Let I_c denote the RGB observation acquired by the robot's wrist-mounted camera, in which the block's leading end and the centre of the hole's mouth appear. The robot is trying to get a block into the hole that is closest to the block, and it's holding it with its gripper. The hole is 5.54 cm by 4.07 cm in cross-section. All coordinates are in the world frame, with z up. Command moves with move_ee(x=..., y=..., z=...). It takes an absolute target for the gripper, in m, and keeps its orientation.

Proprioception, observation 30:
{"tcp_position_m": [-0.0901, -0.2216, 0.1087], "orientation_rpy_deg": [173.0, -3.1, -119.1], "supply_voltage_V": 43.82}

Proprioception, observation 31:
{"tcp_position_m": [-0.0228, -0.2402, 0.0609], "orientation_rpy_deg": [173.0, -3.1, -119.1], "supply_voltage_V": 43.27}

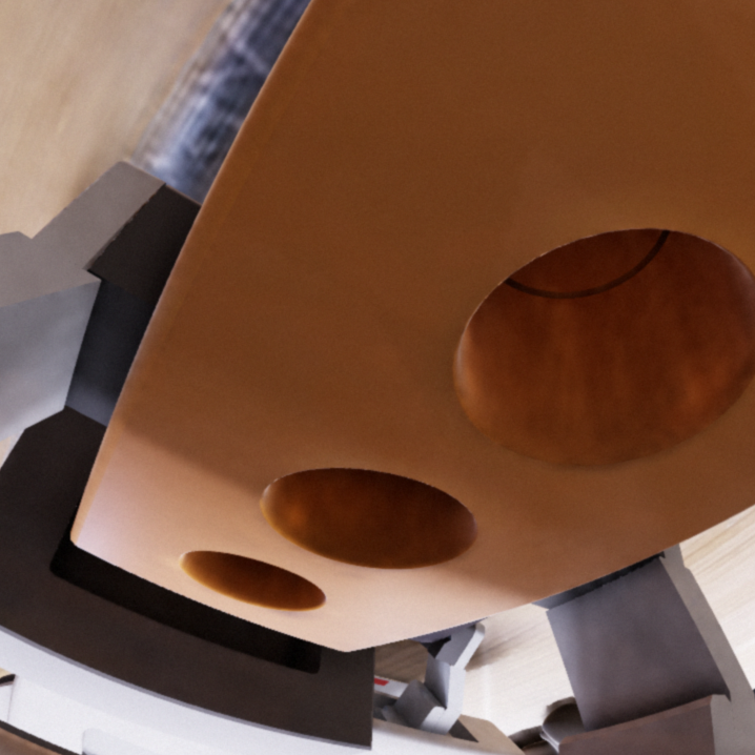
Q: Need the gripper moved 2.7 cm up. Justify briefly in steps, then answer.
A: Now at [-0.0228, -0.2402, 0.0609]
Move by [0.0000, 0.0000, 0.0270]
x: -0.0228 + 0.0000 = -0.0228
y: -0.2402 + 0.0000 = -0.2402
z: 0.0609 + 0.0270 = 0.0879
Final answer: move_ee(x=-0.0228, y=-0.2402, z=0.0879)
